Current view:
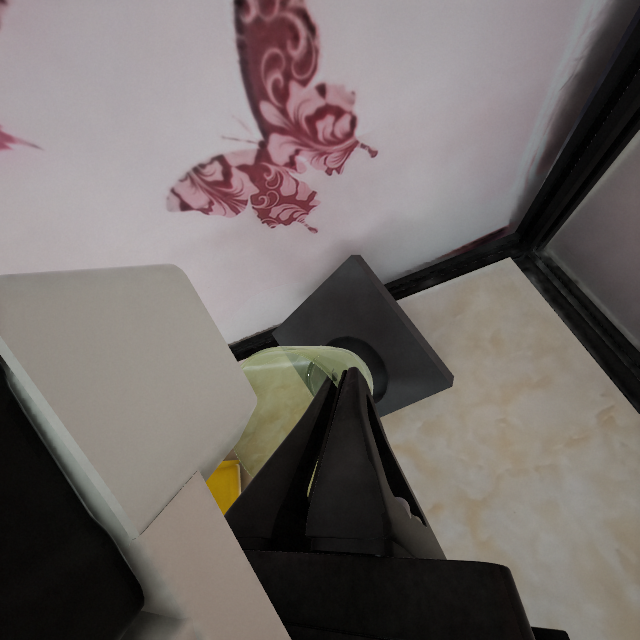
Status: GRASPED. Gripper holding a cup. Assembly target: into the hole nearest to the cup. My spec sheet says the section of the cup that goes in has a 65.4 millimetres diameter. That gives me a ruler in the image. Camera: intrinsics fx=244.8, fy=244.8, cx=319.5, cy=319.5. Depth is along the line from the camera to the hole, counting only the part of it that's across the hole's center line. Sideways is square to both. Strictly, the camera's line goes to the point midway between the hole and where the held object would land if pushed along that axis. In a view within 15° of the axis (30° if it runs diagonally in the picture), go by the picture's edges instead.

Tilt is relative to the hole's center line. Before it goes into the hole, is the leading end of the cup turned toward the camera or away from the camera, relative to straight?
away
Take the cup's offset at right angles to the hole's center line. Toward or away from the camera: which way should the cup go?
Toward the camera
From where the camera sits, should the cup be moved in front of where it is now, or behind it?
in front
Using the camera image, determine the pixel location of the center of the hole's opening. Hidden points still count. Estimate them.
(350, 372)
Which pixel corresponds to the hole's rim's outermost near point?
(375, 349)
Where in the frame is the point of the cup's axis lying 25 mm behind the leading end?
(327, 390)
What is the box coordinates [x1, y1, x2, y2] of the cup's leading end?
[307, 347, 373, 417]
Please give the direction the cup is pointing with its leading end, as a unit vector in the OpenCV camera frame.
[0.42, -0.02, 0.91]
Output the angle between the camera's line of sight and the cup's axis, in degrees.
25.2
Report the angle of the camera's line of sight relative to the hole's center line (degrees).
34.9
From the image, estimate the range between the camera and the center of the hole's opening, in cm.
22.4 cm
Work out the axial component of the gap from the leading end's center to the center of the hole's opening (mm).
8.1
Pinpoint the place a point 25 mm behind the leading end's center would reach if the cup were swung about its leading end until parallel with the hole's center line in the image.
(324, 395)
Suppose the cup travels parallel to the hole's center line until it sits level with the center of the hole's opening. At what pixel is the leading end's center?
(342, 378)
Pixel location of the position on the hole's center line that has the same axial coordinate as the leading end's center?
(346, 376)
